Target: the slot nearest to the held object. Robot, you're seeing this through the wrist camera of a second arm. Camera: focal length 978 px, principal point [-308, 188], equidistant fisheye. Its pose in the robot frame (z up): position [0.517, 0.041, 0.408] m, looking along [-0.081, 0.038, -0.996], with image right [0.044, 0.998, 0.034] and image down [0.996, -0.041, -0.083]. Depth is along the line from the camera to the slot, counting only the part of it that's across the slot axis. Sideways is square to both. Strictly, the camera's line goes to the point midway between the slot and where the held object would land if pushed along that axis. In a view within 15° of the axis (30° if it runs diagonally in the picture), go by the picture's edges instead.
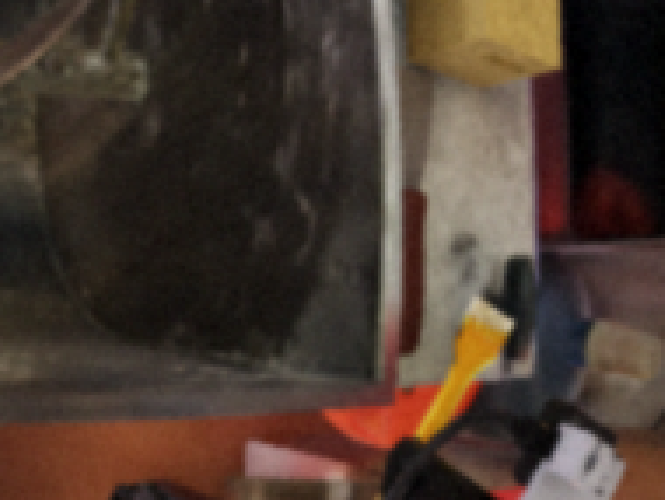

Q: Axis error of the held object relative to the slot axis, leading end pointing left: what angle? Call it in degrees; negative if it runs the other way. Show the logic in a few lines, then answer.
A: Leading end at [494, 309]
50 mm back along its center line: [450, 396]
If it were straight, that would be at [481, 407]
The difference has a component of 32.5 px left
At about 1.78 px/mm, that's 32.5 / 1.78 = 18.3 mm
Its rear end leans asin(18.3 / 50) = 21° that way, so its leading end points right
Answer: -21

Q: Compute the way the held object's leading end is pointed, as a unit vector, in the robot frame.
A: [-0.85, 0.45, 0.27]

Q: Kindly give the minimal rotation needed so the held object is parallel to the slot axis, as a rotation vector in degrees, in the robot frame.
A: [-3, -15, 15]

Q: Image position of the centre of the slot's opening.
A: [506, 64]

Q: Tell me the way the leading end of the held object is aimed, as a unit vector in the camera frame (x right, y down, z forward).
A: [0.42, -0.89, -0.18]

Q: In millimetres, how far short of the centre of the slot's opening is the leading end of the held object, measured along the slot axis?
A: 129.0 mm
